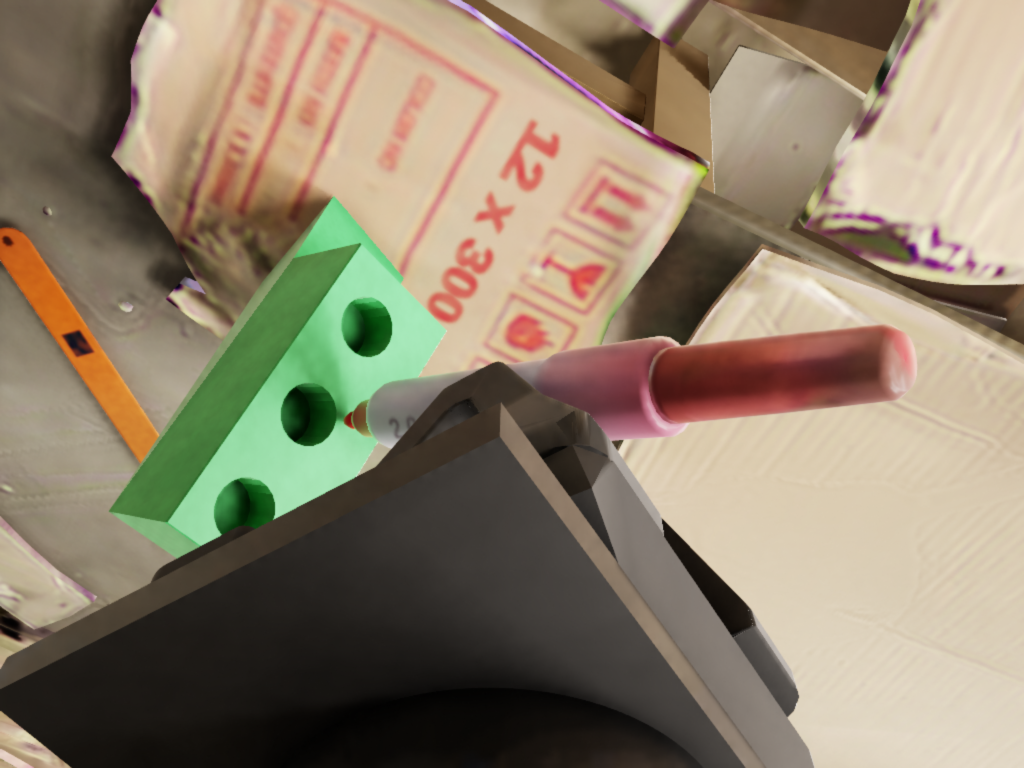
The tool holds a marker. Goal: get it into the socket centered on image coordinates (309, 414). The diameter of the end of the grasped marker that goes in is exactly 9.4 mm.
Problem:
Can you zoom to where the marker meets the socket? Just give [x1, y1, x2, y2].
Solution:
[240, 290, 420, 470]
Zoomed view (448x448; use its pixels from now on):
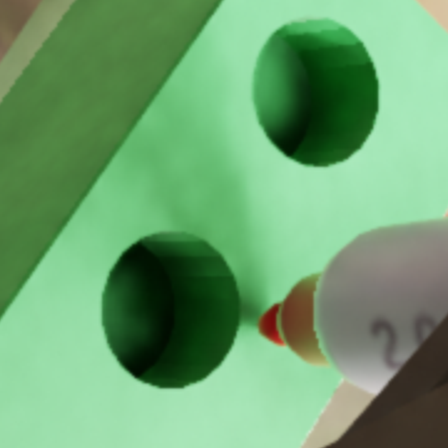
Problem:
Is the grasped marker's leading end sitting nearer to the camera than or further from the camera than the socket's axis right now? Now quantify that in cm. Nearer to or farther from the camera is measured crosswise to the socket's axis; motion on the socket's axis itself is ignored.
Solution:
0.99 cm further
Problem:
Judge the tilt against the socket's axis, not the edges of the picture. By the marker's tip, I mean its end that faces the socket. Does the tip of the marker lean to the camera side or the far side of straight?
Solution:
It leans to the camera side, by 3.5°.
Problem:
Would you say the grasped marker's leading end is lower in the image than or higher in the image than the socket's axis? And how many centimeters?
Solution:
0.15 cm lower
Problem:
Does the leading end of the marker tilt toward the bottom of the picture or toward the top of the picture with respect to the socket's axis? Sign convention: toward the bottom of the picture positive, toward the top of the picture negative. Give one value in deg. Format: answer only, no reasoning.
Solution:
+4.0
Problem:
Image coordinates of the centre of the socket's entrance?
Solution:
(172, 309)
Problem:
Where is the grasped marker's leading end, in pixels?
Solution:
(265, 326)
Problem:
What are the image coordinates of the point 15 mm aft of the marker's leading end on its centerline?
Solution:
(359, 315)
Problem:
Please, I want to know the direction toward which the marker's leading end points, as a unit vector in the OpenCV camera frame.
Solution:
[-0.71, 0.09, 0.70]
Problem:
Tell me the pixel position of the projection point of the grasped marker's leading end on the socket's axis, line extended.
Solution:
(177, 309)
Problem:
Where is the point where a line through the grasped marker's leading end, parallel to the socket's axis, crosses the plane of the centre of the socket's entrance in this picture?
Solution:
(260, 326)
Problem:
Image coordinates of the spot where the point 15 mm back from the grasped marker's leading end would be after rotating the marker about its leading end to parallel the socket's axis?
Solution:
(351, 326)
